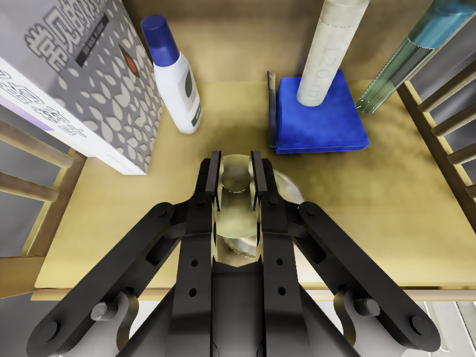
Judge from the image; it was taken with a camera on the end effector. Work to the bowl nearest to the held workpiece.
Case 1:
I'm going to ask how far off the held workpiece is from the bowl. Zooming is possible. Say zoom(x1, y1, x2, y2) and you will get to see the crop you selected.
zoom(130, 30, 390, 290)
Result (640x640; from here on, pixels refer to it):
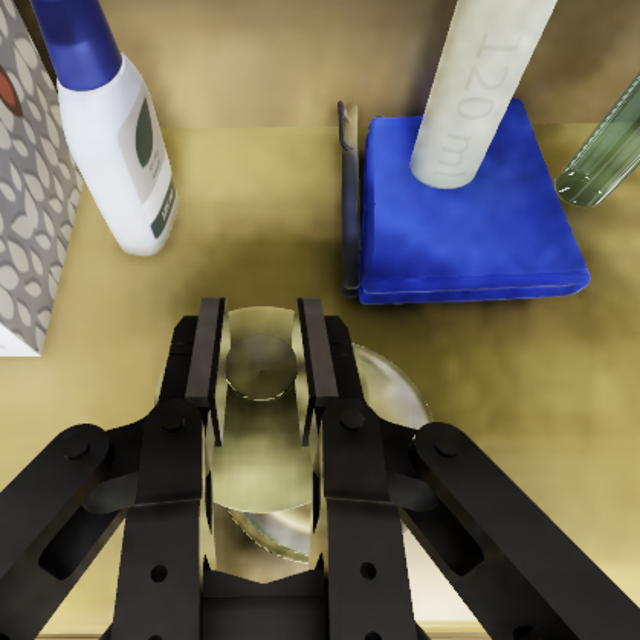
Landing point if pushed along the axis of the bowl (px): x=263, y=421
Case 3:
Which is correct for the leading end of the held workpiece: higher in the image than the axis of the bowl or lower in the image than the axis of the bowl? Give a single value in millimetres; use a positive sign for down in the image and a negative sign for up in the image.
-6.6
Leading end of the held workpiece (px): x=262, y=399
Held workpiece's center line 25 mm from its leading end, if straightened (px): x=260, y=371
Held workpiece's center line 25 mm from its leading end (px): x=261, y=370
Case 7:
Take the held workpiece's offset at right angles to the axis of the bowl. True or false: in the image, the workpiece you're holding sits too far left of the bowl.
True
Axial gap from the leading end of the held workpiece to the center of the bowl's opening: 29.4 mm
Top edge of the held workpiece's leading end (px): x=262, y=308
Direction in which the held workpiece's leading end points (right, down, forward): [0.00, 0.41, 0.91]
